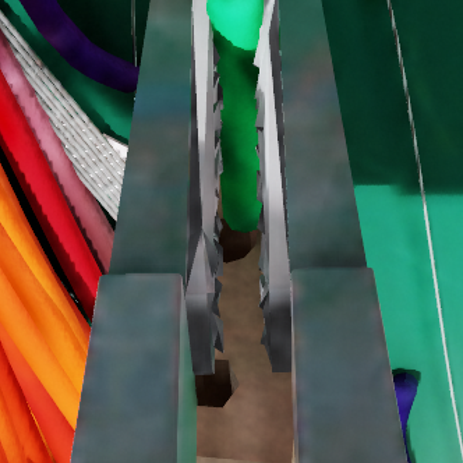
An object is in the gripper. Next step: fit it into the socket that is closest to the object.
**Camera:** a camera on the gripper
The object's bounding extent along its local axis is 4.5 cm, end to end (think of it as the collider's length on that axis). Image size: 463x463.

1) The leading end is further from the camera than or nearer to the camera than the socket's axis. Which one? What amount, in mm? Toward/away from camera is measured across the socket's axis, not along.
Further, 2.2 mm

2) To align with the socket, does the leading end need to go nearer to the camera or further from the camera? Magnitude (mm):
Nearer, 2.2 mm

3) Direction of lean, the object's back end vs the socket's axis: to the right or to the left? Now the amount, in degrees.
Right, 1°

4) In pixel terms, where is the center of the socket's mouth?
[230, 238]

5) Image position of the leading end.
[247, 217]

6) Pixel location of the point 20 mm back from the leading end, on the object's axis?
[242, 125]

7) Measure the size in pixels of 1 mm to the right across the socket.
7.6

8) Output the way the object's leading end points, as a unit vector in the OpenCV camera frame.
[0.03, 0.73, 0.68]

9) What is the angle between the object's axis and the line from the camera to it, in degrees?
33°

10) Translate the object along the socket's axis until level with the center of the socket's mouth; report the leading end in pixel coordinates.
[247, 221]

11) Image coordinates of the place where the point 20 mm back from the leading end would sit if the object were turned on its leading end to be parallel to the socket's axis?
[239, 124]

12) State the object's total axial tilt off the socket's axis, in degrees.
1°
